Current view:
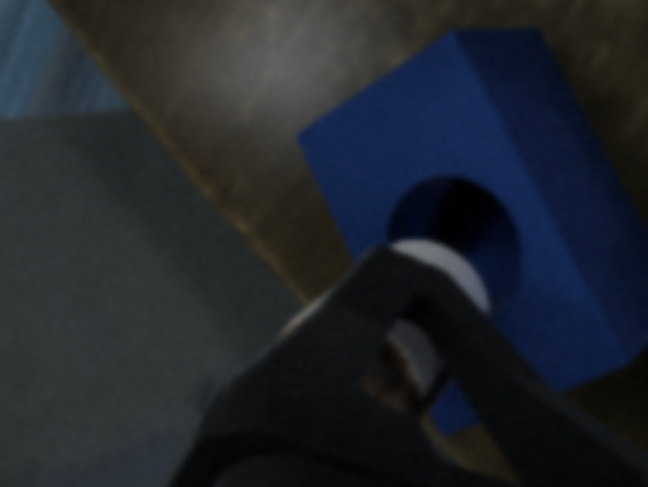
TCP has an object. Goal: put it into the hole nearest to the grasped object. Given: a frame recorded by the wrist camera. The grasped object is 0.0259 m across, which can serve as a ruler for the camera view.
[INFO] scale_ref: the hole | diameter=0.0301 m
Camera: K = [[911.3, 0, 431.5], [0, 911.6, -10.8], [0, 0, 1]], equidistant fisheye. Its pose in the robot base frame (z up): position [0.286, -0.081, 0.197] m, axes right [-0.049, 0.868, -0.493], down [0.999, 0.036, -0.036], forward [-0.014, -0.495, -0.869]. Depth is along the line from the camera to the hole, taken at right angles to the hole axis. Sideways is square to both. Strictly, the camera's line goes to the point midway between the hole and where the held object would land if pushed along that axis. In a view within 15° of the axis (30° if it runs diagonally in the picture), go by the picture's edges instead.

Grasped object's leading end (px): [424, 303]
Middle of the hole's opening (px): [451, 250]
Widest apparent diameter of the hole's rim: 152 px
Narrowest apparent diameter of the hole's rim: 131 px
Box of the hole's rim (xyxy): [387, 175, 522, 323]
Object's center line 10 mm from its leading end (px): [404, 323]
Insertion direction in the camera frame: [0.49, 0.04, 0.87]
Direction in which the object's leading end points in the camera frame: [0.34, -0.06, 0.94]
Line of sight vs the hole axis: 31°
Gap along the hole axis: 9.7 mm
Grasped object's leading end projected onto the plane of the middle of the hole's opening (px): [449, 290]
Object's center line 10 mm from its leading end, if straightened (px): [396, 317]

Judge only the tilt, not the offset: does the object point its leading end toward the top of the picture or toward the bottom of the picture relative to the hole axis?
Up

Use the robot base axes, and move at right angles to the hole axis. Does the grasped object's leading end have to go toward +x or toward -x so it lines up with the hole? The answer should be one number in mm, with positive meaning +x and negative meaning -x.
-8.3

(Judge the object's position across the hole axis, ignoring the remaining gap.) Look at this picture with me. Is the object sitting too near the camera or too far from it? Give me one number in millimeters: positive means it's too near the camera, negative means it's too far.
-4.6 mm

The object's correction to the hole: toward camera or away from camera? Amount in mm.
Toward camera, 4.6 mm.

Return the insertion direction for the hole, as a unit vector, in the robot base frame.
[0.00, 0.00, -1.00]

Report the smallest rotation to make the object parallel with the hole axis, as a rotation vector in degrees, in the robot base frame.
[10, -5, 0]

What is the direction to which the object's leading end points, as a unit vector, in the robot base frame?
[-0.09, -0.17, -0.98]
